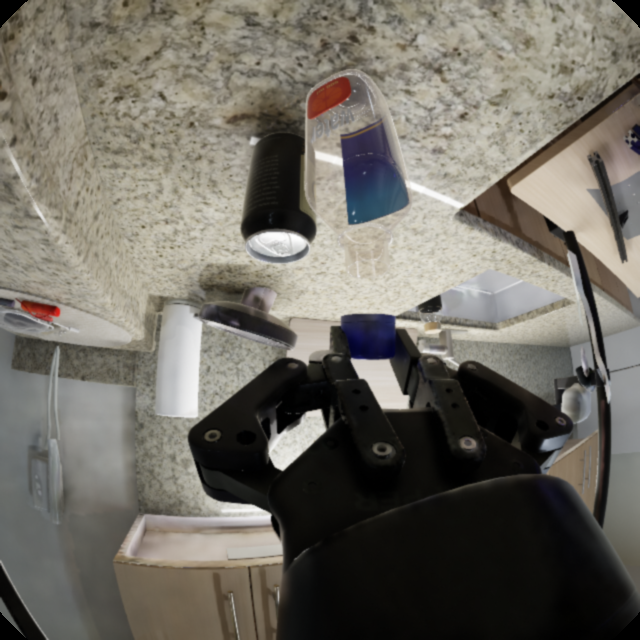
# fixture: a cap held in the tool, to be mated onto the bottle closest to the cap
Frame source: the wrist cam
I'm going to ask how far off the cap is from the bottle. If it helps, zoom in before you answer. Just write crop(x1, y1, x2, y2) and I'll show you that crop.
crop(290, 240, 440, 390)
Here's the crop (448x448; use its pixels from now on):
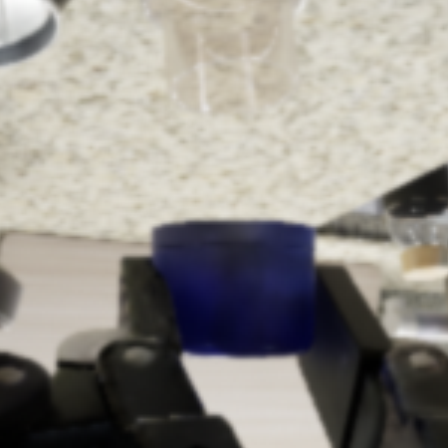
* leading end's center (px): x=233, y=229
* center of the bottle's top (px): x=233, y=87
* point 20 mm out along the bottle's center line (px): x=242, y=188
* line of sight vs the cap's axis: 84°

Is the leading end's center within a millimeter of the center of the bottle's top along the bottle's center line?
no
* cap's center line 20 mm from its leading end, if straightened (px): x=239, y=335
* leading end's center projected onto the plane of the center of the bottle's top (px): x=224, y=105

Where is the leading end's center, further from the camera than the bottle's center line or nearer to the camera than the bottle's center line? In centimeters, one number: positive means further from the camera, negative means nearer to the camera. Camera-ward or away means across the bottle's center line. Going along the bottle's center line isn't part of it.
+0.81

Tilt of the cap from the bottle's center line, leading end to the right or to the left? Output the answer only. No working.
right

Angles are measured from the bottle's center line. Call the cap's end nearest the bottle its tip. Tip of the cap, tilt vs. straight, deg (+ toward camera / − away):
10°

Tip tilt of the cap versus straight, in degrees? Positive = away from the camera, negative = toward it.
-10°
